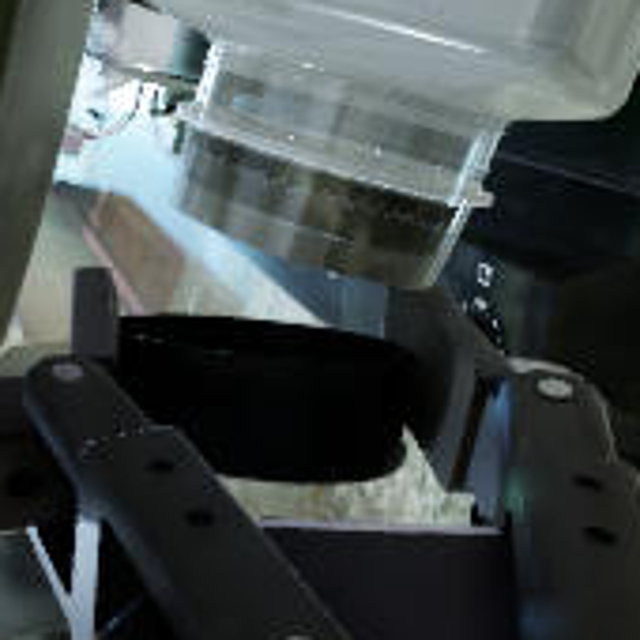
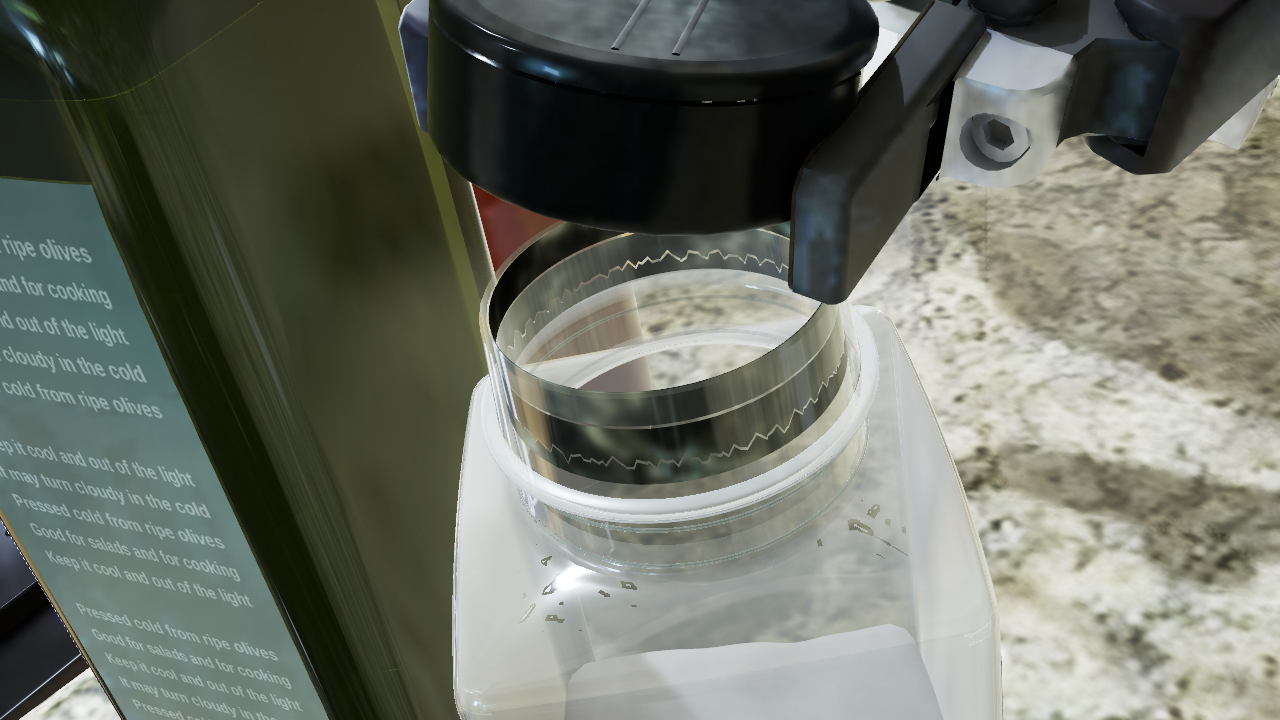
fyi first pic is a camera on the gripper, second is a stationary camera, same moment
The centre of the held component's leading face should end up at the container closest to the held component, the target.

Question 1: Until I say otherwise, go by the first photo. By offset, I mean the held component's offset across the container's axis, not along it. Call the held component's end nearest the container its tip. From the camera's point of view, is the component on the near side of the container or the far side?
The near side.
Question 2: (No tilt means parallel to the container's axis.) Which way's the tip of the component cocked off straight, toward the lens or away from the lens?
Away
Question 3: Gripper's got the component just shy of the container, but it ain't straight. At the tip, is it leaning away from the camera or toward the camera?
Away
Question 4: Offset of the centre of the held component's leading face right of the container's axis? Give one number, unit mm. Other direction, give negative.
-1.7
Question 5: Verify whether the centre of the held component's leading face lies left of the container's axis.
Yes
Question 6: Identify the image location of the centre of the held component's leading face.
(255, 334)
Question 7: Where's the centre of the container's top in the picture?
(297, 240)
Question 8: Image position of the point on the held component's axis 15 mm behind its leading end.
(247, 415)
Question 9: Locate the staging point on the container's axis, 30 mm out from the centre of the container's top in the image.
(247, 387)
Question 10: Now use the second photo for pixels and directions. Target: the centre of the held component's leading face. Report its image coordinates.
(641, 135)
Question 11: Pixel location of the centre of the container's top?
(657, 279)
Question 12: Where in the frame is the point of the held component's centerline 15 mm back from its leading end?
(653, 23)
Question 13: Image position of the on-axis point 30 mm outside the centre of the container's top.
(619, 72)
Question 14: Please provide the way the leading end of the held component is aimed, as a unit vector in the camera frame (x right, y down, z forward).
[-0.09, 0.83, 0.55]
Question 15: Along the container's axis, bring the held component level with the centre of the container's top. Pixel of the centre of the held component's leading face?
(661, 247)
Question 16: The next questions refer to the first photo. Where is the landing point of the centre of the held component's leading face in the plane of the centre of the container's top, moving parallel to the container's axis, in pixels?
(285, 243)
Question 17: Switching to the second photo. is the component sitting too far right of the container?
yes
